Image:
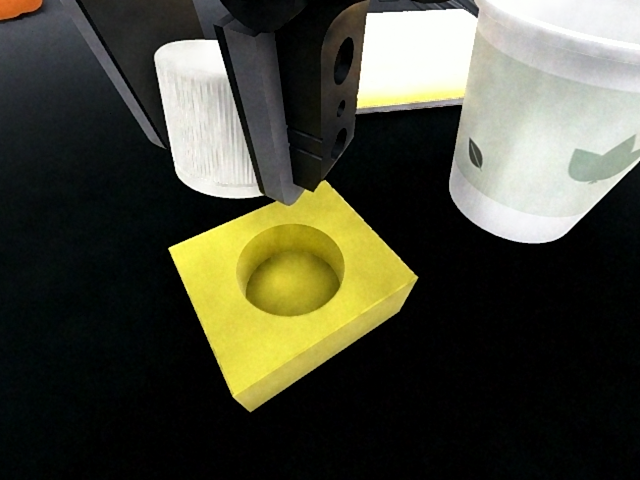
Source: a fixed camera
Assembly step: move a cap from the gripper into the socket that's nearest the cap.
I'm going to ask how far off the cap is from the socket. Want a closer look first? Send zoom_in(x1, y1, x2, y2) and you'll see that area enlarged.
zoom_in(40, 30, 410, 400)
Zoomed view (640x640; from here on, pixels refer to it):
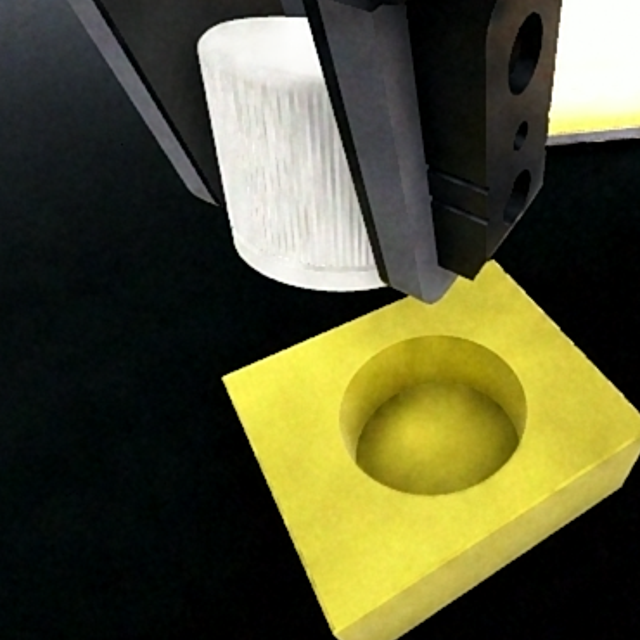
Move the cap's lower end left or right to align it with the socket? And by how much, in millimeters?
Right, 9.5 mm
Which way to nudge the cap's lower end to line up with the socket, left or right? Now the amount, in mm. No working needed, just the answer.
Right, 9.5 mm
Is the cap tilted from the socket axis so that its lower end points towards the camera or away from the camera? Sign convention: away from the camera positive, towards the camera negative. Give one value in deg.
-9
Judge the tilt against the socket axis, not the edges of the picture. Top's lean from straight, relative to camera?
9° away from the camera.
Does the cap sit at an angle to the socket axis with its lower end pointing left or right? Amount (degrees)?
Left, 10°
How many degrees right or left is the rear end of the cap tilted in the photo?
10° right.
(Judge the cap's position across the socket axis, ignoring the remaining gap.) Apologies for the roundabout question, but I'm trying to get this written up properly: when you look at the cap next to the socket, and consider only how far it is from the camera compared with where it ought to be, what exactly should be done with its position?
Move it closer to the camera
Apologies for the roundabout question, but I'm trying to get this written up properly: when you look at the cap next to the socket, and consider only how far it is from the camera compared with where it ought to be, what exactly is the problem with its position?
It's too far from the camera
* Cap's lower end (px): (339, 235)
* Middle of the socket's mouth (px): (434, 406)
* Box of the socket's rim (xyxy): [339, 335, 526, 495]
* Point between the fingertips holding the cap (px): (341, 175)
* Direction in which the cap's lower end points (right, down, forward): [-0.15, 0.73, 0.66]
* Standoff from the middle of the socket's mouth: 22.4 mm
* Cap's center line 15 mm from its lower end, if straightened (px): (316, 142)
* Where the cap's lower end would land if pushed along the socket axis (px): (363, 331)
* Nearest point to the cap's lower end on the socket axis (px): (424, 317)
